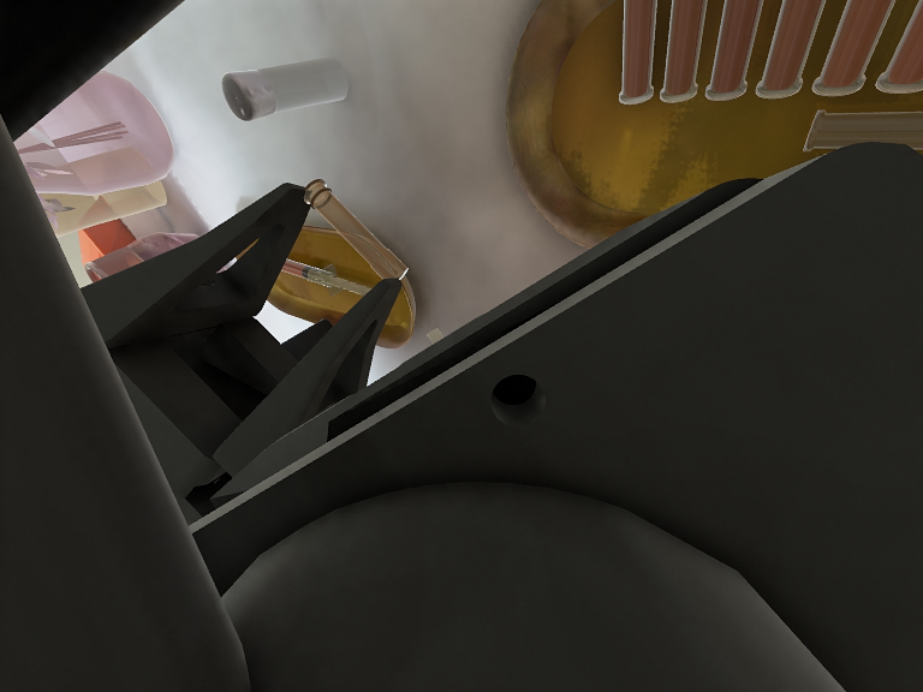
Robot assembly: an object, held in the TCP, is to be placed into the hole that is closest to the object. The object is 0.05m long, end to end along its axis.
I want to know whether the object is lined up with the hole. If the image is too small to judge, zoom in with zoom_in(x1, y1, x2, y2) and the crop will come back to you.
zoom_in(340, 200, 480, 340)
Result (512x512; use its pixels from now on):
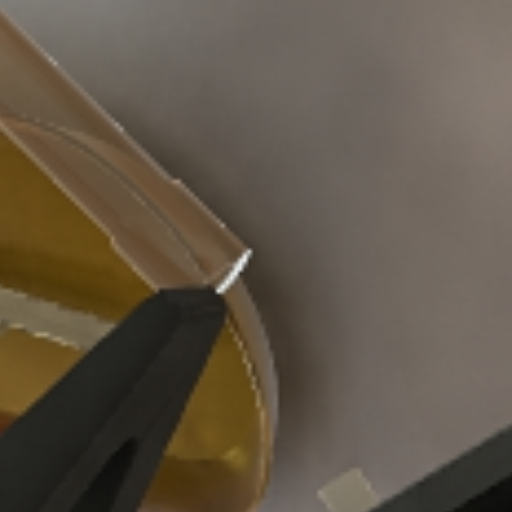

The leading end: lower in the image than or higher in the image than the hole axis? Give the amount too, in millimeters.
5.7 mm lower

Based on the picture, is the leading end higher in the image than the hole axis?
no

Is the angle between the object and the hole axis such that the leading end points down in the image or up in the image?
up

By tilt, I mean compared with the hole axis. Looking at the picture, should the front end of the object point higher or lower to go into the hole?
lower

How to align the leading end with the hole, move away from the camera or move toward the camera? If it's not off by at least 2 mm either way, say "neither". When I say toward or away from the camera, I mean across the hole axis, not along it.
away
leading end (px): (336, 477)
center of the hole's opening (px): (214, 282)
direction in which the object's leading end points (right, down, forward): [-0.52, -0.85, -0.09]
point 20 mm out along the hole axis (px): (367, 422)
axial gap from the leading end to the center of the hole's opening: 22.0 mm
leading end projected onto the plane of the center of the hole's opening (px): (155, 311)
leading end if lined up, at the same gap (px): (382, 436)
